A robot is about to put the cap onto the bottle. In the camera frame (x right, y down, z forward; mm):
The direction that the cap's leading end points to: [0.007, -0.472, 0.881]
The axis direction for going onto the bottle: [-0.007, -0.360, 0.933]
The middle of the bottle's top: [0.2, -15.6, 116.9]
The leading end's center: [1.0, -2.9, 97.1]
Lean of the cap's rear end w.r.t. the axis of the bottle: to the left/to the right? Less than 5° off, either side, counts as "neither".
neither

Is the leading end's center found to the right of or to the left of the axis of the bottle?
right

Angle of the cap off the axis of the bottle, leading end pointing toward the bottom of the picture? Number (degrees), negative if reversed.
-7

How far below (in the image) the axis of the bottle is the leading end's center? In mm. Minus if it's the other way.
+4.7
